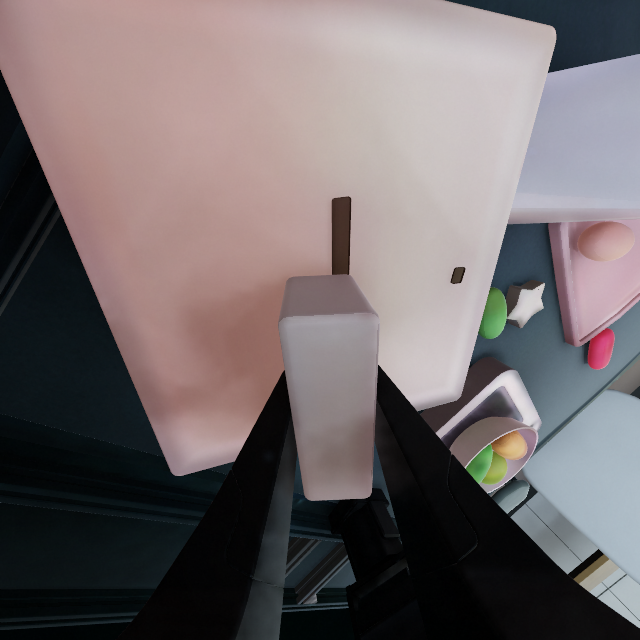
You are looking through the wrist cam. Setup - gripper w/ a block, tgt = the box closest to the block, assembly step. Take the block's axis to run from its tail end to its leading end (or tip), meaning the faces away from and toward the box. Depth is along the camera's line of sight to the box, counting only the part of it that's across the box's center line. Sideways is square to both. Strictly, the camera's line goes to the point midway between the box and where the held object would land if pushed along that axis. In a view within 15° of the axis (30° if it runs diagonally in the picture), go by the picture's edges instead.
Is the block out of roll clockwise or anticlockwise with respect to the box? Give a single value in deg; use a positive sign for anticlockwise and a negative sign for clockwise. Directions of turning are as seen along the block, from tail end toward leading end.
2
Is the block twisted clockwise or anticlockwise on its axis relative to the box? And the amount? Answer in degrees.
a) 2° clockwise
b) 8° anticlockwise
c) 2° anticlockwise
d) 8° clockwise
c
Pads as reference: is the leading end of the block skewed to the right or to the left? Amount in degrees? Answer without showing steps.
0°
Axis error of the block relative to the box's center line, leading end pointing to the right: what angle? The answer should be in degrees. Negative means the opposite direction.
13
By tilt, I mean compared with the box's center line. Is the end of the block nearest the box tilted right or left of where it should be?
right
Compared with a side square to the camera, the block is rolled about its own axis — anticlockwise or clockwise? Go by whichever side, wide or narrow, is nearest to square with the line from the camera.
clockwise
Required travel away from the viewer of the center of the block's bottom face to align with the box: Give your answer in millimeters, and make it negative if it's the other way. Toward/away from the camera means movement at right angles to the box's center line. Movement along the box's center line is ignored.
-19.3
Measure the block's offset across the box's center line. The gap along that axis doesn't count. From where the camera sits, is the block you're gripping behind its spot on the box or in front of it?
Behind
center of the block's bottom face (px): (325, 361)
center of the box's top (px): (342, 285)
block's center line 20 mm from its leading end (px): (328, 397)
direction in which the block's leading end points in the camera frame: [-0.04, -0.44, 0.90]
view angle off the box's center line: 28°
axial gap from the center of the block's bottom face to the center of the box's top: 3.8 mm
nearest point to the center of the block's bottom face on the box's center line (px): (346, 288)
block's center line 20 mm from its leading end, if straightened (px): (344, 394)
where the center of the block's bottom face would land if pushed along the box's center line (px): (322, 356)
